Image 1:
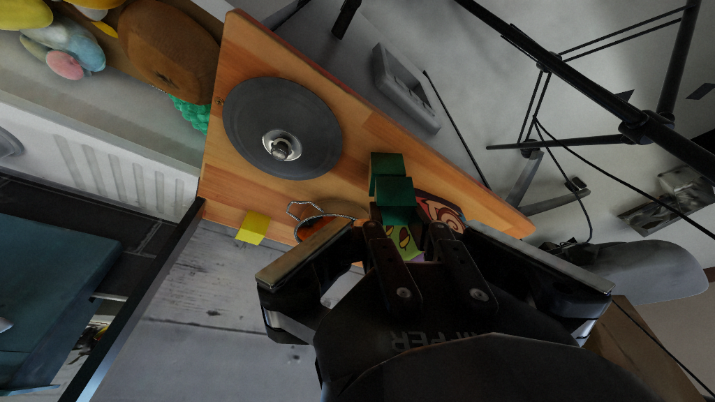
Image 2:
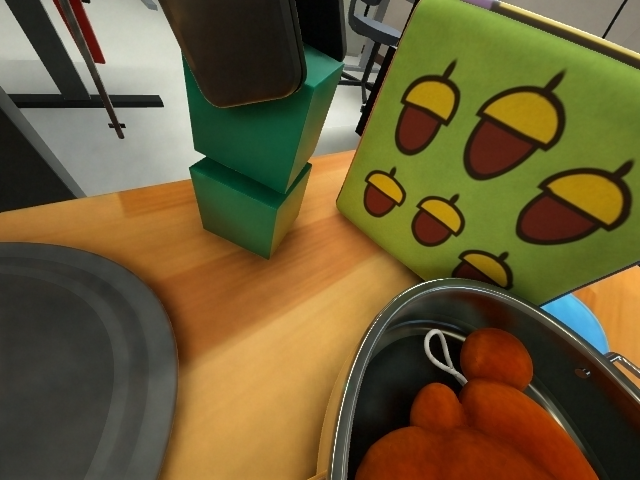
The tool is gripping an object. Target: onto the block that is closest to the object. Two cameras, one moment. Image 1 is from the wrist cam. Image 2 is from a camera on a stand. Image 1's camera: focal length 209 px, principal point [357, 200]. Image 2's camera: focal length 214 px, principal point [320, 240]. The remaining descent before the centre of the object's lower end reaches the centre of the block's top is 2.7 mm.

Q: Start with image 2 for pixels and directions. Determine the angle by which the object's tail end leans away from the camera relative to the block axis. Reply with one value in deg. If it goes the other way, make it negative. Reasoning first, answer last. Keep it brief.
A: If it were straight, the object would be seen about 58° from end-on
It's seen about 57° from end-on
Its tail end leans 58 - 57 = 1° towards the camera, so its leading end points away from the camera
Final answer: -1
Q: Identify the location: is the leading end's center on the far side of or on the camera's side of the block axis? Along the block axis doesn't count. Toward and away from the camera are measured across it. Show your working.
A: Image 2: leading end at [262, 151], block at [258, 165]
Image 1: leading end at [391, 187], block at [386, 186]
Let g be the gap along the axis, d the offset away from image 2's camera, and s the offset to the right in image 2
s ≈ 1.2 mm
In image 2 it looks 4.6 mm out along the axis: 0.81 g + 0.58 d - 0.01 s = 4.6
In image 1 it looks 4.3 mm across the axis (right is positive): 0.96 d + 0.28 s = 4.3
Solving: g = 2.7 mm, d = 4.1 mm
Final answer: far side
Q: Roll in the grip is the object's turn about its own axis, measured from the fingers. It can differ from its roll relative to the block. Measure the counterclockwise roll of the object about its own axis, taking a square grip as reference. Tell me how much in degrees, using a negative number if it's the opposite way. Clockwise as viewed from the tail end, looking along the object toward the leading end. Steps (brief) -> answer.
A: Across its leading end, its midline runs from [223, 131] to [301, 171]
Square in the fingers, that would run from [223, 131] to [300, 171]
So it's rolled about 2° counterclockwise
Final answer: 2
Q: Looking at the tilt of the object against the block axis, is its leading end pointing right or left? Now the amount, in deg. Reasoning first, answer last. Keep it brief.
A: Leading end at [262, 151]
10 mm back along its center line: [266, 123]
If it were straight, that would be at [264, 122]
The difference has a component of 2.3 px right
At about 3.45 px/mm, that's 2.3 / 3.45 = 0.7 mm
Its tail end leans asin(0.7 / 10) = 4° that way, so its leading end points left
Final answer: left, 4°
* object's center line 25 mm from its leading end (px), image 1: [394, 211]
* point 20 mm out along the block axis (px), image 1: [388, 203]
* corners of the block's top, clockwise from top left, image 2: [186, 167], [244, 131], [313, 164], [276, 210]
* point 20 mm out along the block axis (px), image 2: [261, 101]
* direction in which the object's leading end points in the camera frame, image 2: [-0.33, 0.56, 0.76]
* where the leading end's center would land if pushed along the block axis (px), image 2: [262, 158]
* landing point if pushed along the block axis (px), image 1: [391, 185]
